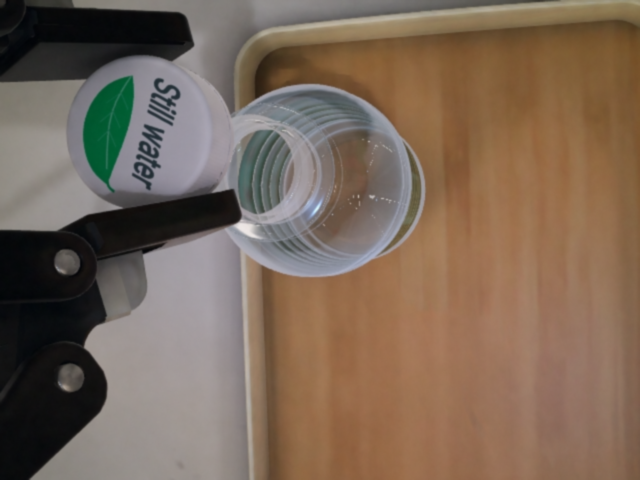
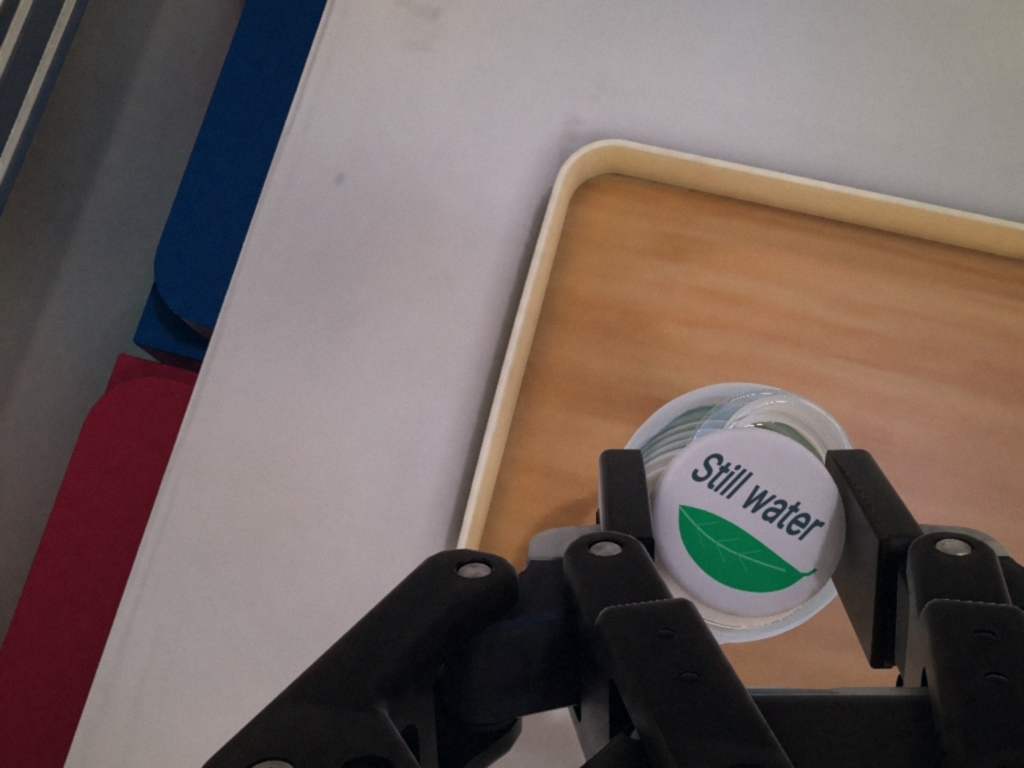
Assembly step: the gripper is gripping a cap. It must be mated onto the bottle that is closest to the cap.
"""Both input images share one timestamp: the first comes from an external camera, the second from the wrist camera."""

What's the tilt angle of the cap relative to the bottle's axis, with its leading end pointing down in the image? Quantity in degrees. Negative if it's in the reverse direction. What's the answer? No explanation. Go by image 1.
1

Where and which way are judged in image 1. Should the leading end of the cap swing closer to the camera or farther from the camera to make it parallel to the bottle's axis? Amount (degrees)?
3 degrees closer

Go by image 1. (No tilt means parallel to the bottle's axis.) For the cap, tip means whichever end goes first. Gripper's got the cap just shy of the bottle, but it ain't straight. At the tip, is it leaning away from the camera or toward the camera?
Away

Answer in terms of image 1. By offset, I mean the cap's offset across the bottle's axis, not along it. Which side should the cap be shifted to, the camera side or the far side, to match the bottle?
The camera side, 17.8 mm.

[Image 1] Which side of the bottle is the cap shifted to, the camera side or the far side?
The far side, 17.8 mm.
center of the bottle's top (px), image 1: (247, 168)
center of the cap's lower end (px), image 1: (163, 139)
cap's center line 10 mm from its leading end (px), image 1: (146, 134)
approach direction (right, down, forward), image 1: [0.19, -0.03, 0.98]
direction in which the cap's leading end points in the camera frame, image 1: [0.15, -0.03, 0.99]
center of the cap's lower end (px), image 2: (736, 533)
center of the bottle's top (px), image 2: (784, 461)
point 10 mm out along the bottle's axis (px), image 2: (793, 451)
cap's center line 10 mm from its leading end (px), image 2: (744, 524)
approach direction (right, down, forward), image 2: [0.06, 0.23, 0.97]
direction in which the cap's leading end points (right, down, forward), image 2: [0.05, 0.28, 0.96]
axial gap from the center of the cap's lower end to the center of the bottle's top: 9.3 mm
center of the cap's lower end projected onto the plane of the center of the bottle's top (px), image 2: (729, 539)
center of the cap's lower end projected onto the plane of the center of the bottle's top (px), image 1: (178, 143)

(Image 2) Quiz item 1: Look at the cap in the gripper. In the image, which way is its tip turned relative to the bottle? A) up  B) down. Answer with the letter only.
B

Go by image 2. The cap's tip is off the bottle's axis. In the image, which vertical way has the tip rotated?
Down
